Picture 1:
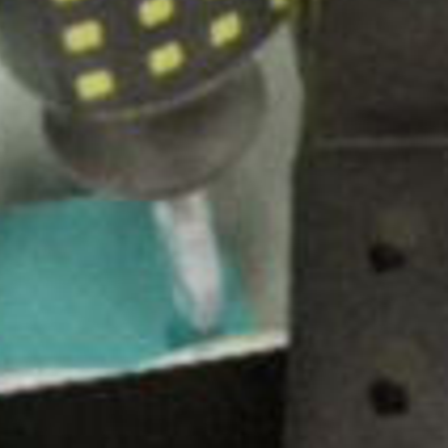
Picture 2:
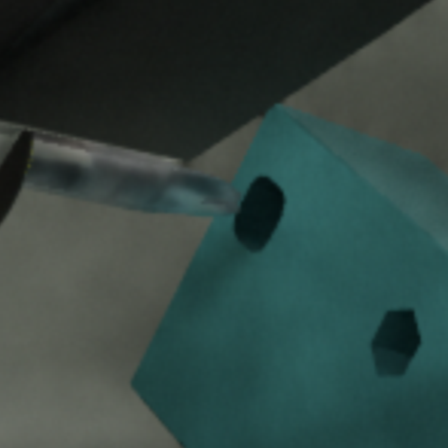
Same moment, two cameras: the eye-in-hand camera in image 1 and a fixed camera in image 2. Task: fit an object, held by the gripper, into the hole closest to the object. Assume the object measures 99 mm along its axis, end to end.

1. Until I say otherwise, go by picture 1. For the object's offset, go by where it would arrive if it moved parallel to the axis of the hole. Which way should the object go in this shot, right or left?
It should go left.
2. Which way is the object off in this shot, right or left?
It's off to the right.
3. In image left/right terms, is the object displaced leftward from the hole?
No
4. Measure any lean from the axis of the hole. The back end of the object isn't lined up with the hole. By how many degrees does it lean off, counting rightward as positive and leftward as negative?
-11.3°
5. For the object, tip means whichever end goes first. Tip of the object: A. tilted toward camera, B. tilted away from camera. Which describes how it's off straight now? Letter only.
B
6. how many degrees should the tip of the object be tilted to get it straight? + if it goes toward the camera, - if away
+3.5°
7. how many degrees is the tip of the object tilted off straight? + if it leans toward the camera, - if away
-3.5°
